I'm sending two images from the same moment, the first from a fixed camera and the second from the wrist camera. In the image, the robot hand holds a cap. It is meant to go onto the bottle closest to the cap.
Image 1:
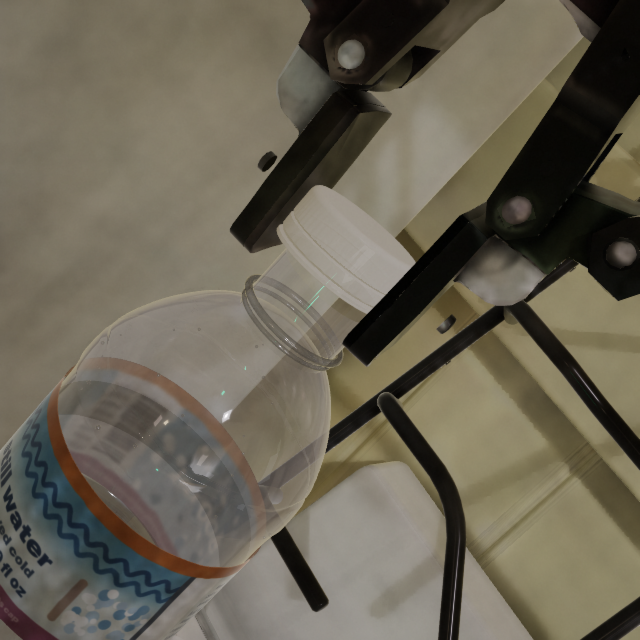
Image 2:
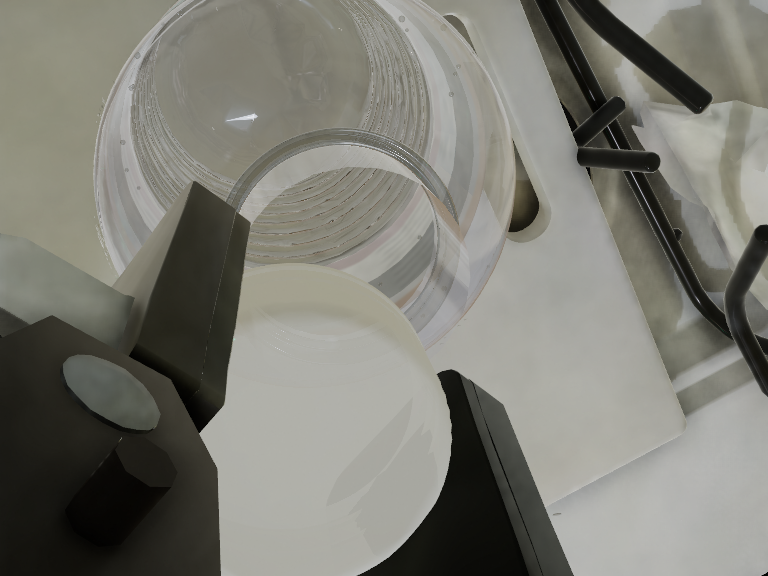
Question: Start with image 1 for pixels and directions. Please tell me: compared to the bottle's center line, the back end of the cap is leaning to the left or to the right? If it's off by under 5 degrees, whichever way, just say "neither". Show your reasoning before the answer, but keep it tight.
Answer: Leading end at [330, 271]
10 mm back along its center line: [361, 235]
If it were straight, that would be at [362, 236]
The difference has a component of 2.3 px to the left
At about 4.89 px/mm, that's 2.3 / 4.89 = 0.5 mm
Its back end leans asin(0.5 / 10) = 3° that way, so its leading end points to the right
So: neither
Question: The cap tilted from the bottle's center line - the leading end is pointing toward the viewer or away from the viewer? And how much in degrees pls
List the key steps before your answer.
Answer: If it were straight, the cap would be seen about 75° from end-on
It's seen about 78° from end-on
Its back end leans 78 - 75 = 3° away from the viewer, so its leading end points toward the viewer
So: Toward, 3 degrees
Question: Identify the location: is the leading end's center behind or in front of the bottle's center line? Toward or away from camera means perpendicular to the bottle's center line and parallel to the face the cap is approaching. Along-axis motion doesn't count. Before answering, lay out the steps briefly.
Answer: Image 1: leading end at [330, 271], bottle at [297, 316]
Image 2: leading end at [290, 401], bottle at [339, 255]
Let g be the gap along the axis, d the offset away from image 1's camera, and s the offset to the right in image 1
s ≈ -1.3 mm
In image 1 it looks 11.6 mm out along the axis: 0.95 g + 0.32 d = 11.6
In image 2 it looks -10.2 mm across the axis (right is positive): 0.78 d + 0.63 s = -10.2
Solving: g = 16.3 mm, d = -12.0 mm
So: In front
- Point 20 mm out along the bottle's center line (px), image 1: [355, 253]
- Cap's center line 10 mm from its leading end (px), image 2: [296, 445]
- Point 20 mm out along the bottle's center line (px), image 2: [366, 319]
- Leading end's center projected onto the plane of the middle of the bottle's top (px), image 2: [279, 339]
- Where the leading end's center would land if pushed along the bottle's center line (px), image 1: [280, 326]
